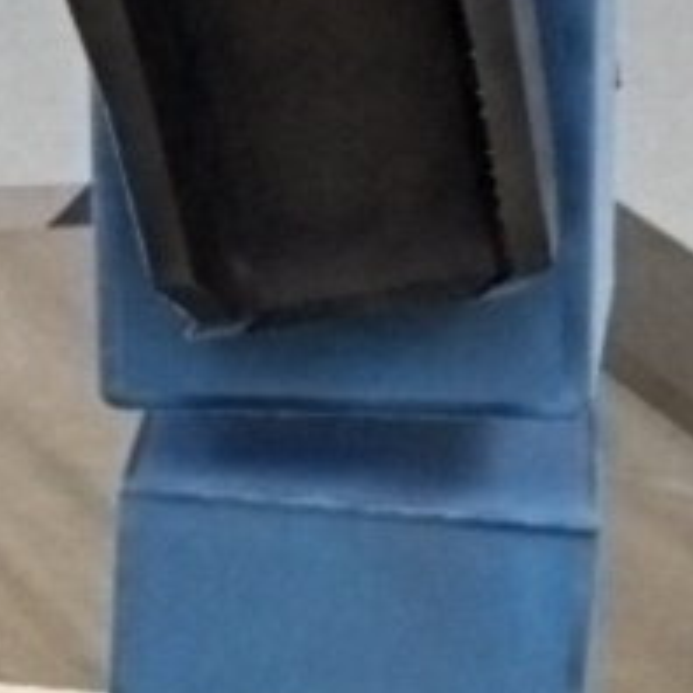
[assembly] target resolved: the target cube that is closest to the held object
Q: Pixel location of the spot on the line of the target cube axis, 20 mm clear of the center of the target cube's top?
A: (393, 125)

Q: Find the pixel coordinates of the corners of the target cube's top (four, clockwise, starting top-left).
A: (162, 340), (608, 377), (602, 525), (111, 484)

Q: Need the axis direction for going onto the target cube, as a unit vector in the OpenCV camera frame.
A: [-0.06, 0.93, 0.37]

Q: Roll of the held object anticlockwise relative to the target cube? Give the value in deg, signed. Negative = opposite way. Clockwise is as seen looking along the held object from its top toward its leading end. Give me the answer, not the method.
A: -3

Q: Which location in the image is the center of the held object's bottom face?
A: (363, 353)

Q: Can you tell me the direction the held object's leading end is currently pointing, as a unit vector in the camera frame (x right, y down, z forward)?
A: [0.01, 0.93, 0.36]

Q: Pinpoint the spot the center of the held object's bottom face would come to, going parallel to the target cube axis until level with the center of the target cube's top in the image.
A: (358, 424)

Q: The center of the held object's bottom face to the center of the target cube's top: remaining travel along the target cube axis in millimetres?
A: 4.8 mm

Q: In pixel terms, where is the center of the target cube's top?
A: (371, 428)

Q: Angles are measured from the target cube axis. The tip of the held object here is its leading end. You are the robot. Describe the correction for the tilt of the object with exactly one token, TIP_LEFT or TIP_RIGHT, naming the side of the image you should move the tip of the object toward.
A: TIP_LEFT

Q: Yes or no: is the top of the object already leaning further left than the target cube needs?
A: yes

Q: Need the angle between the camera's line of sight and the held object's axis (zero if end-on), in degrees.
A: 73

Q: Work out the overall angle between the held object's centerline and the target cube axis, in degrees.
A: 4
